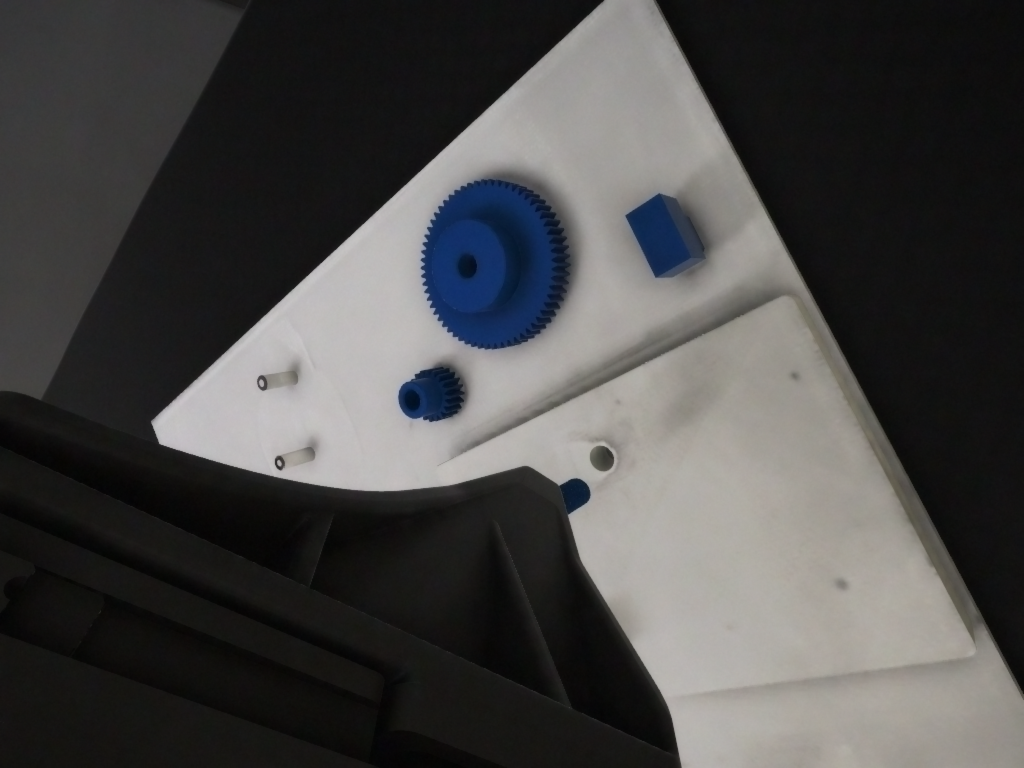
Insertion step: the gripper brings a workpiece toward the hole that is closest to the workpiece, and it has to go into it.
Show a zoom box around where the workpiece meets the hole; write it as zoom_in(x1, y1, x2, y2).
zoom_in(520, 420, 660, 560)
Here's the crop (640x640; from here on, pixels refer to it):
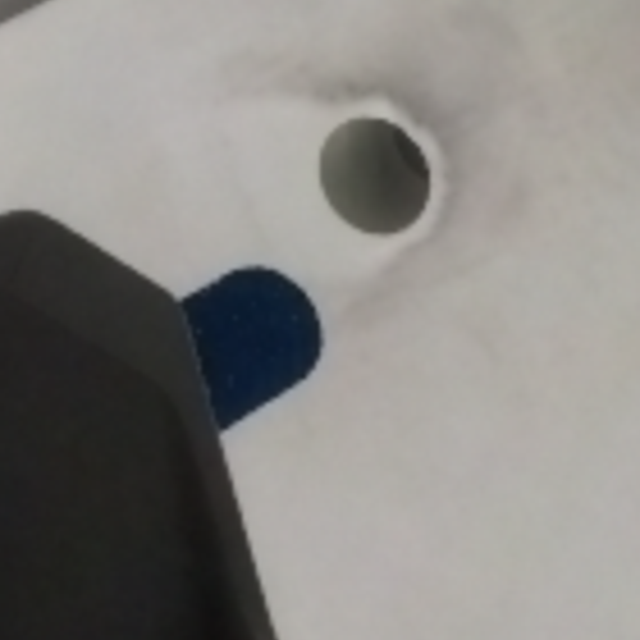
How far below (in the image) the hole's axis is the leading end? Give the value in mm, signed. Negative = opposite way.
0.3
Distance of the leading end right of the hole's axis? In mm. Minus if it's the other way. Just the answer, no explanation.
7.2
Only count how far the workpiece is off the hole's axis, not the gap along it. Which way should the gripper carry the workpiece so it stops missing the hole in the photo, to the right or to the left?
It should carry it to the left.
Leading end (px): (266, 325)
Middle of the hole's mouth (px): (373, 176)
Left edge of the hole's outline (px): (318, 166)
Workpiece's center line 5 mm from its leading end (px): (228, 349)
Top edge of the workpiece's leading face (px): (268, 264)
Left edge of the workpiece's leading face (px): (211, 313)
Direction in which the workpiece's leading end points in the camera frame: [0.57, -0.14, 0.81]
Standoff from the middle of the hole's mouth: 31.9 mm
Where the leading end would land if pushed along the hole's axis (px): (463, 196)
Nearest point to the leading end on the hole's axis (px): (167, 300)
